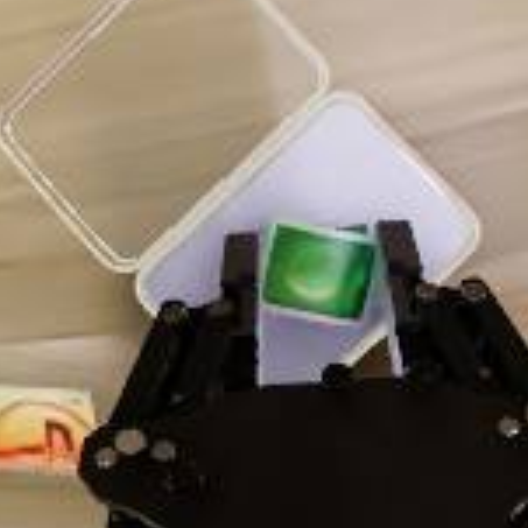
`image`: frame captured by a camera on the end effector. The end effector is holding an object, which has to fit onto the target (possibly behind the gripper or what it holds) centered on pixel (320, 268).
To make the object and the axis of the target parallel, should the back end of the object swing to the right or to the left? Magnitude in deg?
Unclear from this view: probably between 12° left and 21° right. A closer look or another angle would help.

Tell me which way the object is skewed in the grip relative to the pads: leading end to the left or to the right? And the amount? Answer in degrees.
Can't tell exactly from this view: probably between 67° left and 19° right. A closer look or another angle would help.

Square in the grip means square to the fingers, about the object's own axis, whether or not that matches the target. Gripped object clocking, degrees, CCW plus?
-16°

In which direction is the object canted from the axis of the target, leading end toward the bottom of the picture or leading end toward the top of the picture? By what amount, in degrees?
Hard to tell from this view: somewhere between 8° up and 25° down. I'd look again from closer, or from another side.

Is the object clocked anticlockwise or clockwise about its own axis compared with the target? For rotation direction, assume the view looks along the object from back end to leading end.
Clockwise

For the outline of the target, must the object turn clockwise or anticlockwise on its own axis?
Anticlockwise
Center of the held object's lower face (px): (319, 272)
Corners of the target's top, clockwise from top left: (257, 228), (372, 215), (382, 306), (268, 318)
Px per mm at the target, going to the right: 3.8
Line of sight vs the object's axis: 12°

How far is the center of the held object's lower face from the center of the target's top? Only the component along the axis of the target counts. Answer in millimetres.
Unclear when looking along the axis: roughly 0 to 8 mm. A side view would help.
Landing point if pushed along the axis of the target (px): (318, 269)
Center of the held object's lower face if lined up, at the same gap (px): (320, 272)
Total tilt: 1°
